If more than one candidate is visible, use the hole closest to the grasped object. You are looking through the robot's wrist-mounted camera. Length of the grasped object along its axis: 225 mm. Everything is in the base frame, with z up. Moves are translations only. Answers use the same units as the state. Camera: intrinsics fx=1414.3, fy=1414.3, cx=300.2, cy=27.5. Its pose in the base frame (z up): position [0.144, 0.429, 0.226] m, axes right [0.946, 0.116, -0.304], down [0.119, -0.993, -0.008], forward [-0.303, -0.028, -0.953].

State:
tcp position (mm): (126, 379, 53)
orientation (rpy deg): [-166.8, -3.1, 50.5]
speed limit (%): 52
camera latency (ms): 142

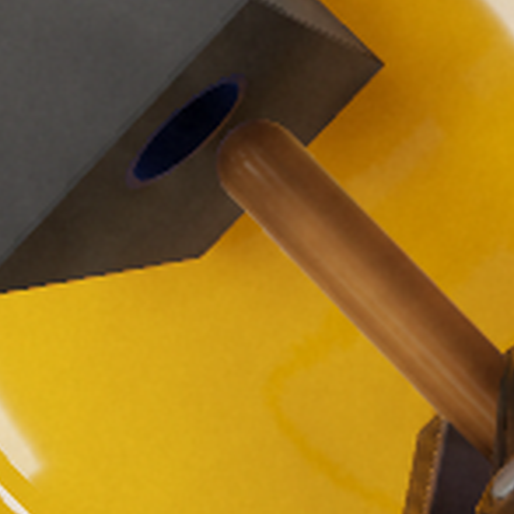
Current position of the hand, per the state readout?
(126, 379, 53)
